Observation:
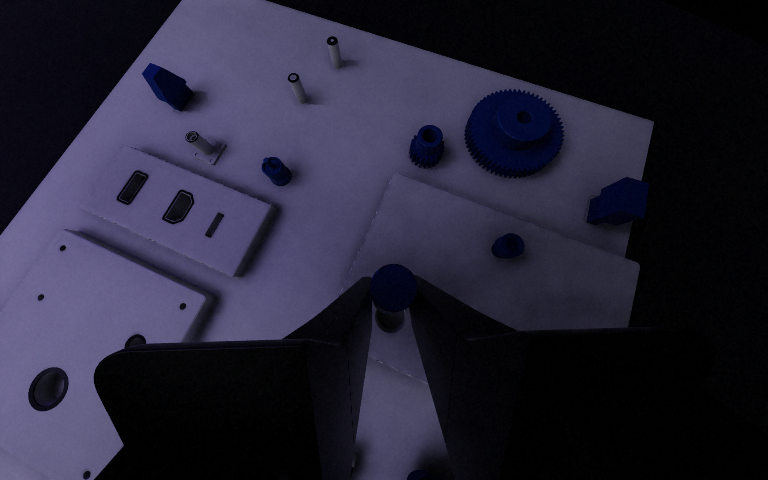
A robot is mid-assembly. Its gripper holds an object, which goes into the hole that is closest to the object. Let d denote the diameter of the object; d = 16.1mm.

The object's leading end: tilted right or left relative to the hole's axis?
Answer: Left
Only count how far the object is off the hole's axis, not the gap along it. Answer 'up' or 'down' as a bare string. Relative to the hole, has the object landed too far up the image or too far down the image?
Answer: up
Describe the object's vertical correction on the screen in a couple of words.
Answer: Move it down
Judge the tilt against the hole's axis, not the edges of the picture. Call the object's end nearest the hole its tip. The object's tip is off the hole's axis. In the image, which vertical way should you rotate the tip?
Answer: Up
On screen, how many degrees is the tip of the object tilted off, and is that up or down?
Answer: 6°, down
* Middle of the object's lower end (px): (388, 298)
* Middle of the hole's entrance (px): (390, 316)
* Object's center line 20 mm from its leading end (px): (389, 294)
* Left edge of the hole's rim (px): (375, 316)
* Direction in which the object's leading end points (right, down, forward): [-0.02, 0.31, 0.95]
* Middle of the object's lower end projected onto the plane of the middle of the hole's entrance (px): (388, 298)
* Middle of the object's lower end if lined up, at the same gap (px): (390, 317)
